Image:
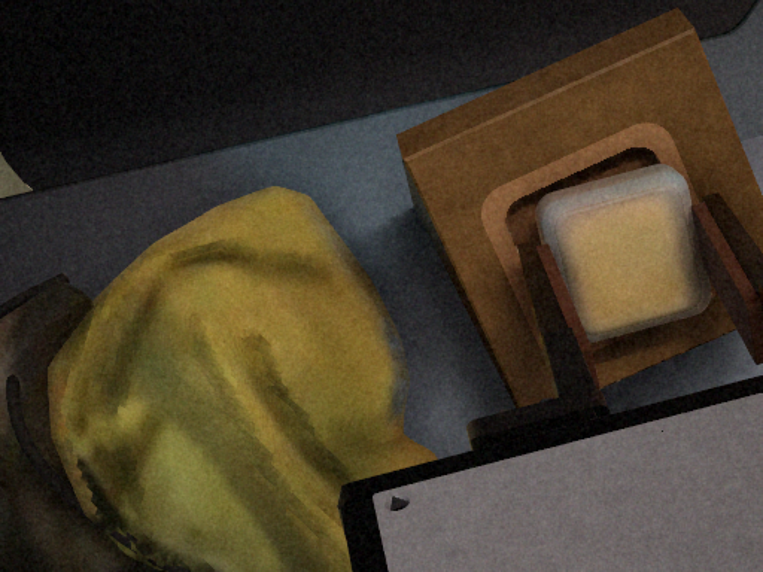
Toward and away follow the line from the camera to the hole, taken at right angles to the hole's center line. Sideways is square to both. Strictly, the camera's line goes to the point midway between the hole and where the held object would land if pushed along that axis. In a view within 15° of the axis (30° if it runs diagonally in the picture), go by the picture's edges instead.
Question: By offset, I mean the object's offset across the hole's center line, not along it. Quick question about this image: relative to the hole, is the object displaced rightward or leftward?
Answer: It's displaced rightward.
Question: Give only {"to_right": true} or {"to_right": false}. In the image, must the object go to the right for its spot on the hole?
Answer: {"to_right": false}
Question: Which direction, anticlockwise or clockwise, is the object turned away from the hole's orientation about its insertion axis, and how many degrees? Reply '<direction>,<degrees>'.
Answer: clockwise,11
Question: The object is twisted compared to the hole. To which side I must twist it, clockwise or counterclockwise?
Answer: Counterclockwise
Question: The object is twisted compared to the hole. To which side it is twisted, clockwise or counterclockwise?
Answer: Clockwise
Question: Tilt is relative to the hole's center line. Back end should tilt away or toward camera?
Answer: away
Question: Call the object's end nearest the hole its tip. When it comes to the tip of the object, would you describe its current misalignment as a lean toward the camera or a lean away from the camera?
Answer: Away
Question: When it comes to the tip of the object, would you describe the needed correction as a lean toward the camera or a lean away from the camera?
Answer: Toward
